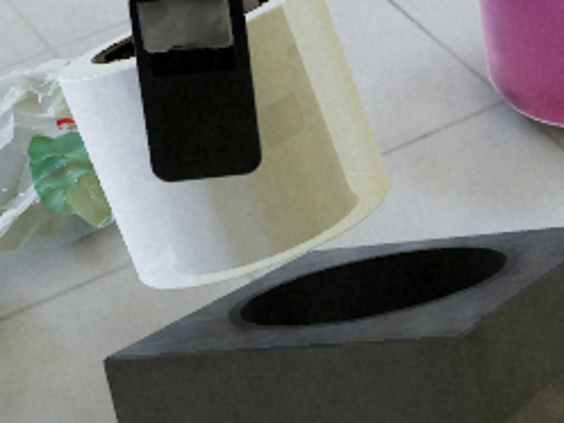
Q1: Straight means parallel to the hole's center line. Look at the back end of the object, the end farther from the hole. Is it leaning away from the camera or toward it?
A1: Toward it

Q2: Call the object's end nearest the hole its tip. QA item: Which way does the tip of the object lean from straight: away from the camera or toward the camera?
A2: The tip leans 5.6° away from the camera.

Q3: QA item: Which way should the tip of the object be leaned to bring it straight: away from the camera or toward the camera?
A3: The tip should be leaned 5.6° toward the camera.

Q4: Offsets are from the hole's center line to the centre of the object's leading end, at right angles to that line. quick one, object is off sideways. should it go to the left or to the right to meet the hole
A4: to the right

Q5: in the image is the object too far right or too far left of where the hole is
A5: too far left

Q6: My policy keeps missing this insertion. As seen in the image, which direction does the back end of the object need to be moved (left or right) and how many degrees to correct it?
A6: Right, 8.3 degrees
